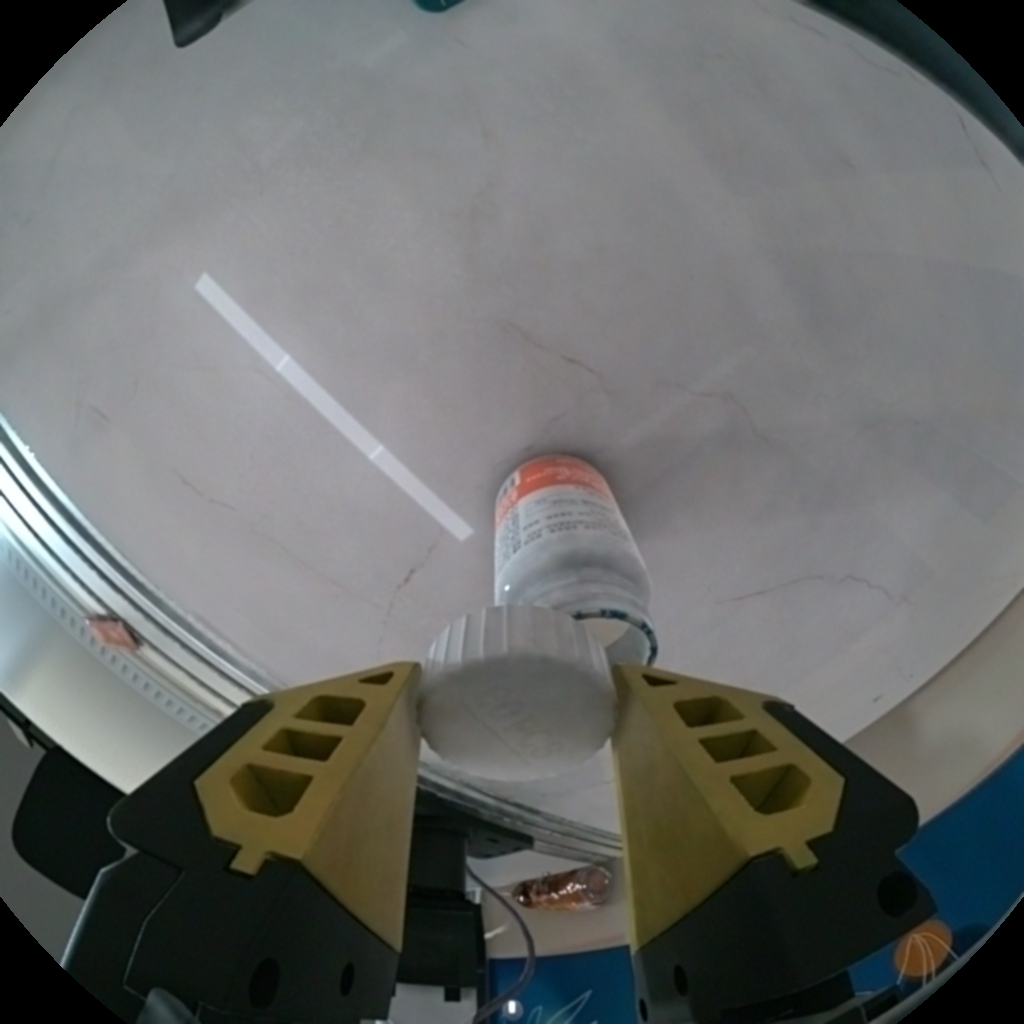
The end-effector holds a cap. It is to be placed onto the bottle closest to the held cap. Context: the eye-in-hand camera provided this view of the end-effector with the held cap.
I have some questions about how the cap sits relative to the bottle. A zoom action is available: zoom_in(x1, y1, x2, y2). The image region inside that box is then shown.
zoom_in(330, 490, 750, 910)
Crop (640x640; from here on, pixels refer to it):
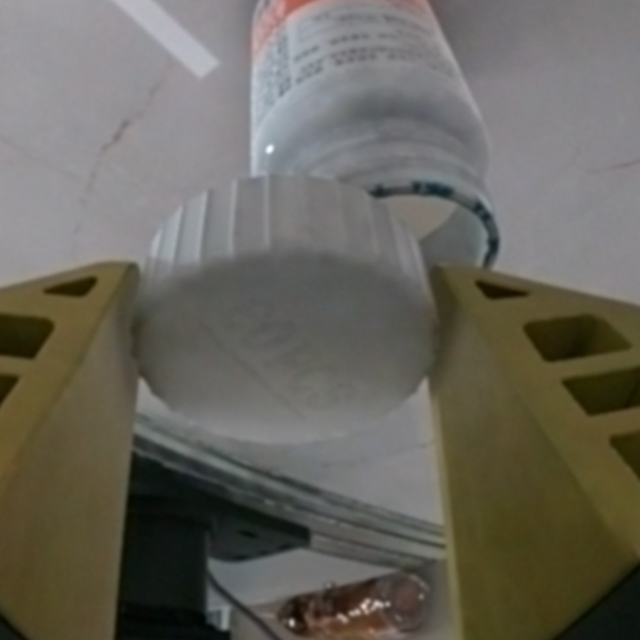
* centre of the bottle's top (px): (392, 266)
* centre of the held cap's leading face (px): (283, 287)
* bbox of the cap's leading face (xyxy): [143, 171, 422, 375]
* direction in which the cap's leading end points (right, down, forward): [-0.01, -0.36, 0.93]
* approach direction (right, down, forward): [-0.03, -0.51, 0.86]
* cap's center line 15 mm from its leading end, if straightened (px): (287, 372)
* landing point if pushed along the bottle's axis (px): (282, 266)
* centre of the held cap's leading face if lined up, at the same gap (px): (396, 287)
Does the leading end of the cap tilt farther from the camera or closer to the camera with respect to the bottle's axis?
farther
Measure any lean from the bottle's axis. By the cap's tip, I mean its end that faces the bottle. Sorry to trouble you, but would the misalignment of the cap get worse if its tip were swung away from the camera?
Yes
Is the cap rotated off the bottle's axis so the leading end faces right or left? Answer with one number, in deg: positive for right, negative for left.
0
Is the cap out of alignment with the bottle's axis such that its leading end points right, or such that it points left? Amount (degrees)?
0°
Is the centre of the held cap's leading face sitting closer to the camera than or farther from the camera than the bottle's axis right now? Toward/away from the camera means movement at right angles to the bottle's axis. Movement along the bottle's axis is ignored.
closer
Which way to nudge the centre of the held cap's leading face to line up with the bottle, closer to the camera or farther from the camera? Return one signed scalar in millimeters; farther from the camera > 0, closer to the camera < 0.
3.5
